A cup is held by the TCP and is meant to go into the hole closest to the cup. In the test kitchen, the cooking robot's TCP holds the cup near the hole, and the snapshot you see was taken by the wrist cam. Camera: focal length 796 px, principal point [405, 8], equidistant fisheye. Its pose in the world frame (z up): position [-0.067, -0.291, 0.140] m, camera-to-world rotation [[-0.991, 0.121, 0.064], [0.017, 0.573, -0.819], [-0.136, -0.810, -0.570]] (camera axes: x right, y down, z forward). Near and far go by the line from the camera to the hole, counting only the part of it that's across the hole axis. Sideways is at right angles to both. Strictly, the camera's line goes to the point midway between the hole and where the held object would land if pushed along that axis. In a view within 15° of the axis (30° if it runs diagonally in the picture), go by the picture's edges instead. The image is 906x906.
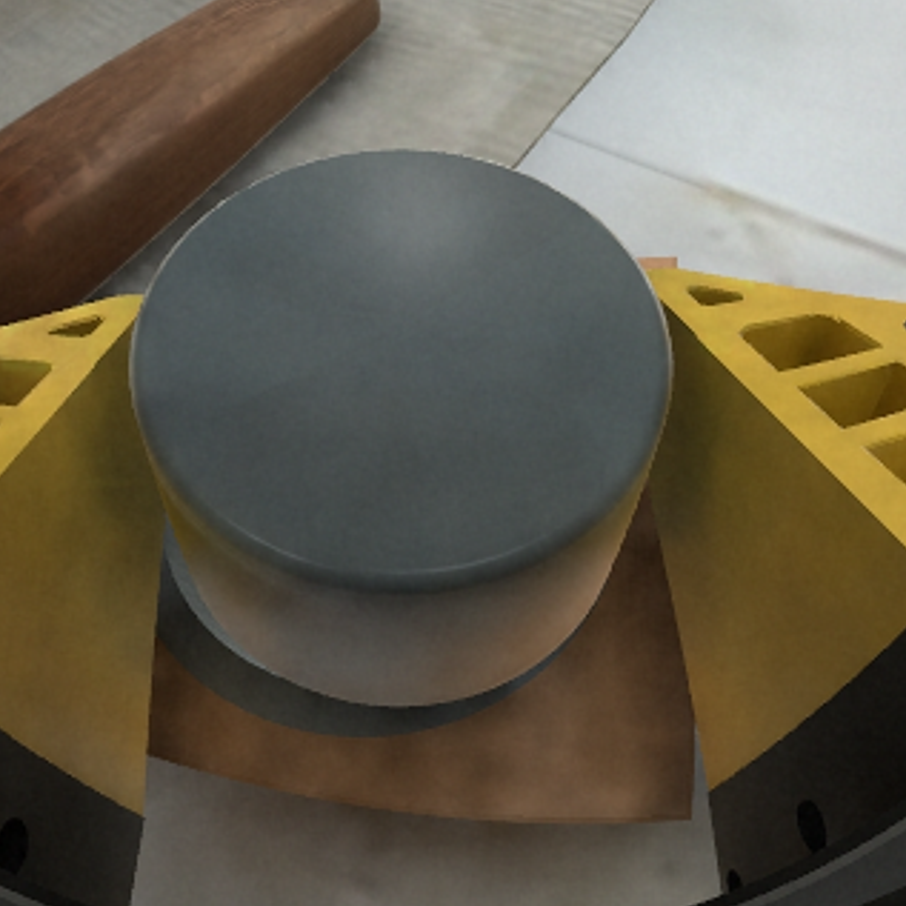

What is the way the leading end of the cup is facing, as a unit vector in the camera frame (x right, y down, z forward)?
[-0.01, 0.84, 0.54]
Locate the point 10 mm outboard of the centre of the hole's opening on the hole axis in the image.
[347, 464]
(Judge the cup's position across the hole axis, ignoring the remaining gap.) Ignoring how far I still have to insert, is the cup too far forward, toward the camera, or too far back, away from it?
It's too far forward.
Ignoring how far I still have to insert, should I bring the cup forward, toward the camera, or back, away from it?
I should bring it back.
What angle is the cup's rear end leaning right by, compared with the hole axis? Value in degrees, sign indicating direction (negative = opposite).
9
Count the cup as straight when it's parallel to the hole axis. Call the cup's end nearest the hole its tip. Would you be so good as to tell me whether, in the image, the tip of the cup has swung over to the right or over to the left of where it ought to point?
It has swung 9° over to the left.
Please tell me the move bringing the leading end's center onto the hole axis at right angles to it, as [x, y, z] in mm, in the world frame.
[6.1, -3.4, 0.0]
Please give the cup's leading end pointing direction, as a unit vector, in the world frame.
[0.15, 0.04, -0.99]
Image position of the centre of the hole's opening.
[361, 489]
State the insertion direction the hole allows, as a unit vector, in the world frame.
[0.00, 0.00, -1.00]
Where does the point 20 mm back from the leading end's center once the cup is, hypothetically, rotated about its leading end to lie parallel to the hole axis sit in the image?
[374, 441]
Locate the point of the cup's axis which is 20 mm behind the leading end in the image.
[400, 435]
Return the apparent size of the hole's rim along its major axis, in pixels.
417
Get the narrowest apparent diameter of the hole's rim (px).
368
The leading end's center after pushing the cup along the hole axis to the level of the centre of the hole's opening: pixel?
[404, 508]
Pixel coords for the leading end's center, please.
[399, 497]
